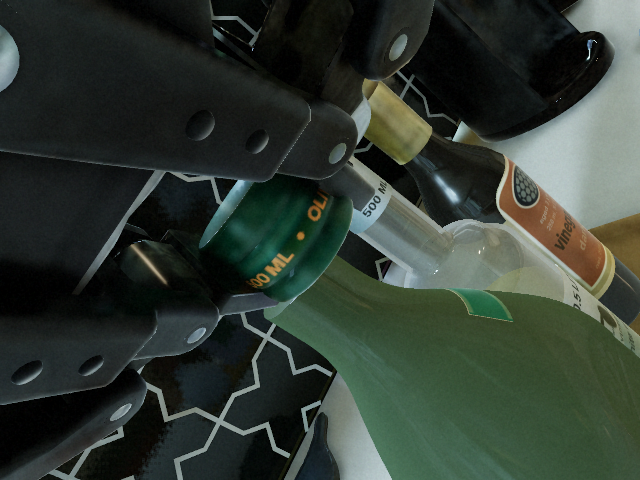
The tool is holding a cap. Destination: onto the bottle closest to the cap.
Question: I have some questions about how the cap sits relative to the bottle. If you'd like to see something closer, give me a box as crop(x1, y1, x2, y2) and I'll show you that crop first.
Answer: crop(220, 130, 480, 390)
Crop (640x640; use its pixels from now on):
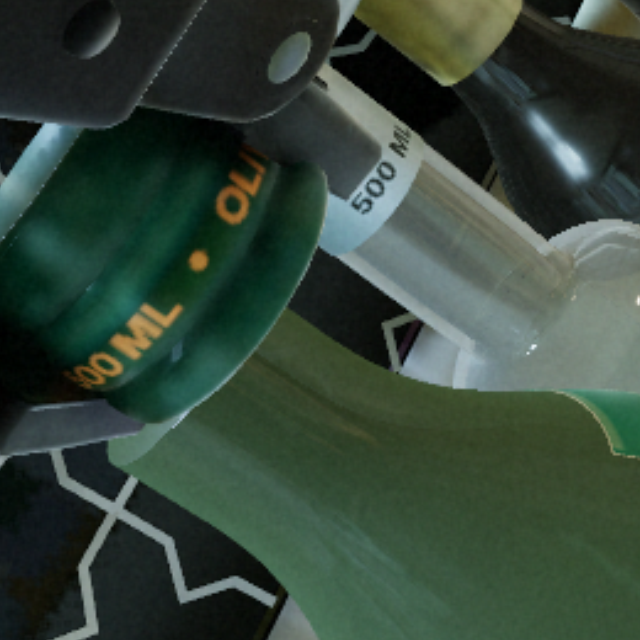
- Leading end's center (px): [231, 294]
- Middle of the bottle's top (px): [173, 366]
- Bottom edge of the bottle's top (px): [108, 462]
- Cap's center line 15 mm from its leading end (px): [109, 208]
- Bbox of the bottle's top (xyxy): [107, 271, 243, 466]
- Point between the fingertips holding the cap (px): [211, 238]
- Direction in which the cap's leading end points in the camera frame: [0.77, 0.55, 0.32]
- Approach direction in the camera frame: [0.78, 0.55, 0.29]
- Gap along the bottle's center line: 3.1 mm
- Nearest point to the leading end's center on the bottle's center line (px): [151, 351]
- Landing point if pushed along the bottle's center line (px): [255, 311]
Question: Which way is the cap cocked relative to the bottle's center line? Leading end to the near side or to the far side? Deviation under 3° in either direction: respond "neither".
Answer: neither
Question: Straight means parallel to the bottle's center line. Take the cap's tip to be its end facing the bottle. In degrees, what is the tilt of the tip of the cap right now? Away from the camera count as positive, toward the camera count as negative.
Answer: +2°
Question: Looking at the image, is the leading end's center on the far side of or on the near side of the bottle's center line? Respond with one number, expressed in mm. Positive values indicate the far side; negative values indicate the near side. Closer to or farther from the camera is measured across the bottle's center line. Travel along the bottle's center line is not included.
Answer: -13.3
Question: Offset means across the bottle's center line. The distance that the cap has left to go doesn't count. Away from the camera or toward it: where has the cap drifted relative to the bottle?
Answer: Toward it
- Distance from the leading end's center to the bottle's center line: 16.4 mm
